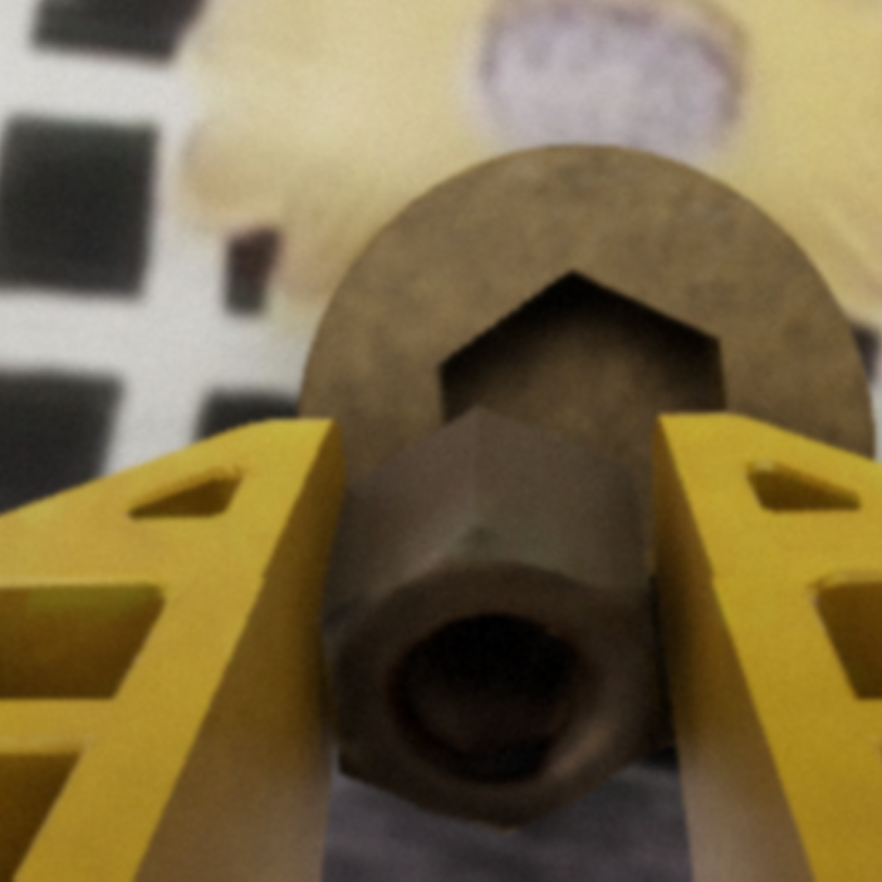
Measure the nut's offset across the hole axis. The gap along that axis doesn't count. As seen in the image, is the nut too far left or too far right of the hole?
Too far left

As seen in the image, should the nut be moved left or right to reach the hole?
Right

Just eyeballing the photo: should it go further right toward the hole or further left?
It should go further right.

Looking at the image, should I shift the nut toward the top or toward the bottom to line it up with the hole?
Shift it toward the top of the image.

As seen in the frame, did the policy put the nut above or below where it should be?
Below

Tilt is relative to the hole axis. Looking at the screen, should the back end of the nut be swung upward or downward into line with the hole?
upward

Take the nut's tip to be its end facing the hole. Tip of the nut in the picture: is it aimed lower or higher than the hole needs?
higher

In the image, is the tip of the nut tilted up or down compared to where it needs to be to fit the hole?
up
